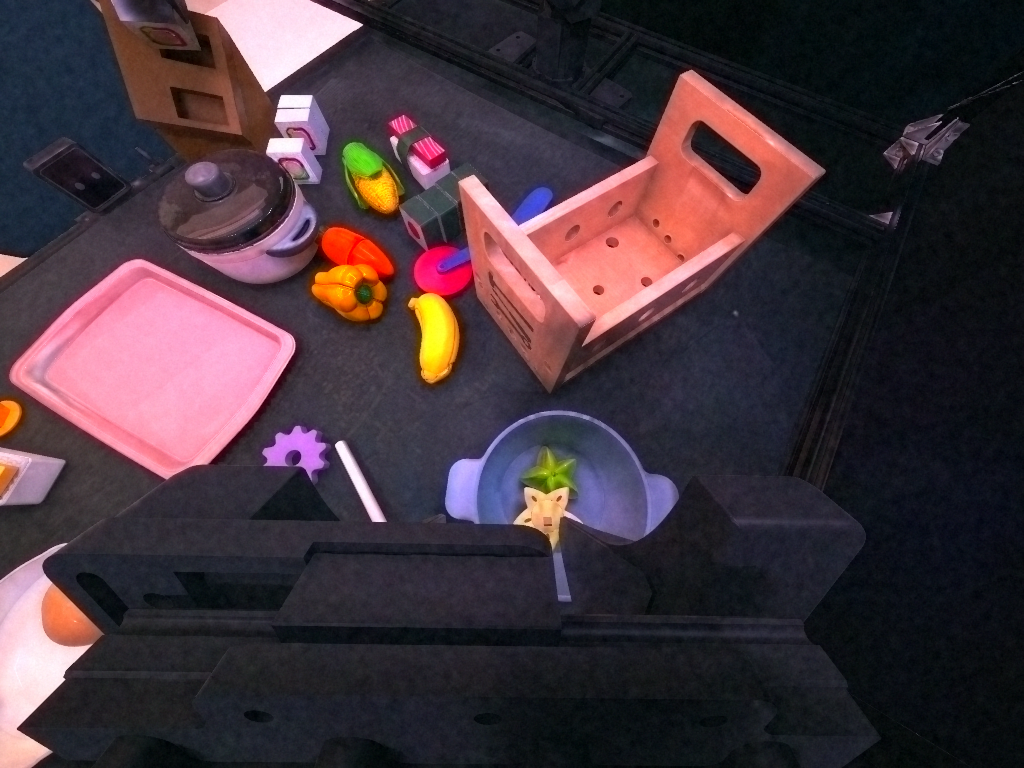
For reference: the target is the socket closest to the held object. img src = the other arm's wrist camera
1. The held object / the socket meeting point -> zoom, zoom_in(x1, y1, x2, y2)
zoom_in(80, 0, 260, 180)
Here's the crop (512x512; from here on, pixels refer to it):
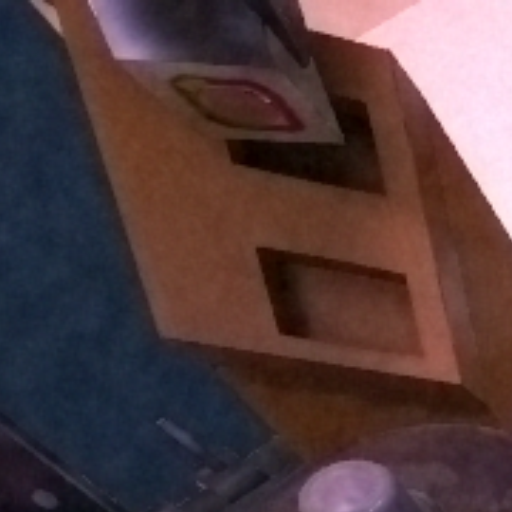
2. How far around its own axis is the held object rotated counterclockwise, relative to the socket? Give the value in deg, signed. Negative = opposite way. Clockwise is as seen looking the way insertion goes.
10.0
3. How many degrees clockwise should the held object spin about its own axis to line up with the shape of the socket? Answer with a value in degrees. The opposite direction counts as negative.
10.0
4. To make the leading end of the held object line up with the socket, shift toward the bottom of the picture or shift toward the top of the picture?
Down
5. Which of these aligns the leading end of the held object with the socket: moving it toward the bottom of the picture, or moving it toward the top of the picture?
Down
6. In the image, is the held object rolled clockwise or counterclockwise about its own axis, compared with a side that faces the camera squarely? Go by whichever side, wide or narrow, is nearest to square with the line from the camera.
Clockwise
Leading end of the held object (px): (256, 94)
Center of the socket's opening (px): (299, 132)
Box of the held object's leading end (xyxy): [160, 41, 346, 144]
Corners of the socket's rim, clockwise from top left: (203, 61), (365, 100), (387, 197), (232, 164)
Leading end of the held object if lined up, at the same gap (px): (293, 126)
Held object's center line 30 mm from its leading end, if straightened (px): (192, 29)
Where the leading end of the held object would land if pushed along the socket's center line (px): (263, 101)
